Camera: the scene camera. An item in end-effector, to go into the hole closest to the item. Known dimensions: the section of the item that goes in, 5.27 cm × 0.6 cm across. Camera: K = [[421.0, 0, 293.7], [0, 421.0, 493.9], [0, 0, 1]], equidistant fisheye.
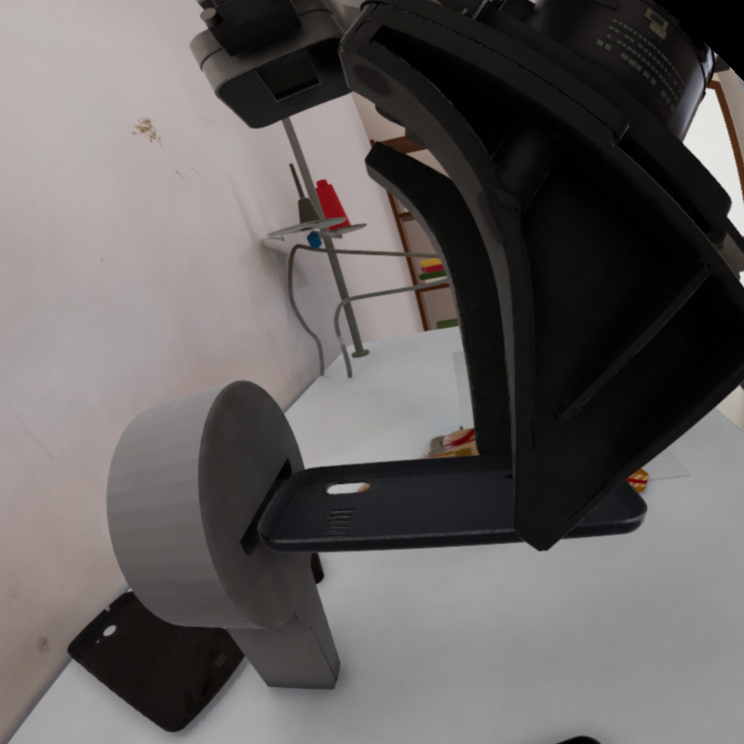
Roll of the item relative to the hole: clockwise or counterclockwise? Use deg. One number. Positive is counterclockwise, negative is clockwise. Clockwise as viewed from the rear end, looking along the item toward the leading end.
-5
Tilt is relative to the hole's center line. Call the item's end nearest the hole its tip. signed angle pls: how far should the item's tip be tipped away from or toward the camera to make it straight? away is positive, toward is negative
+4°
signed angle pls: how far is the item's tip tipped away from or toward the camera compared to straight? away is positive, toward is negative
-4°
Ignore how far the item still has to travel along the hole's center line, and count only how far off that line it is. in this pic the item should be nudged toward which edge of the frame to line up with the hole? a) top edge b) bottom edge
a
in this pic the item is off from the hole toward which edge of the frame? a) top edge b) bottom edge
b
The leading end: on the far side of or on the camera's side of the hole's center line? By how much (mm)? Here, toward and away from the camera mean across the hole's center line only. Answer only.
0.6 mm to the camera's side
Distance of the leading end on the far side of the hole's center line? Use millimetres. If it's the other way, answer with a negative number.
-0.6
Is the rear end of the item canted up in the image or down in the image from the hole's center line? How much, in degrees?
4° down
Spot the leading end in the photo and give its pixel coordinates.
(272, 506)
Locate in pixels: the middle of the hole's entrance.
(270, 502)
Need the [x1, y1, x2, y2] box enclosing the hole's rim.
[242, 458, 291, 555]
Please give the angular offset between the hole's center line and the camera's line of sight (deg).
66
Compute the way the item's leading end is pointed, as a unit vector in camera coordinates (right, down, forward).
[-0.95, 0.06, 0.29]
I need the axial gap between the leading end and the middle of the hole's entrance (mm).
0.7
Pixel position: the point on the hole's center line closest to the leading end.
(272, 501)
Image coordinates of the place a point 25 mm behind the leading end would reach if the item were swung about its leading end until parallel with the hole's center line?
(343, 497)
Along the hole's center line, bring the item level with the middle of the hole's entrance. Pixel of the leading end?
(270, 506)
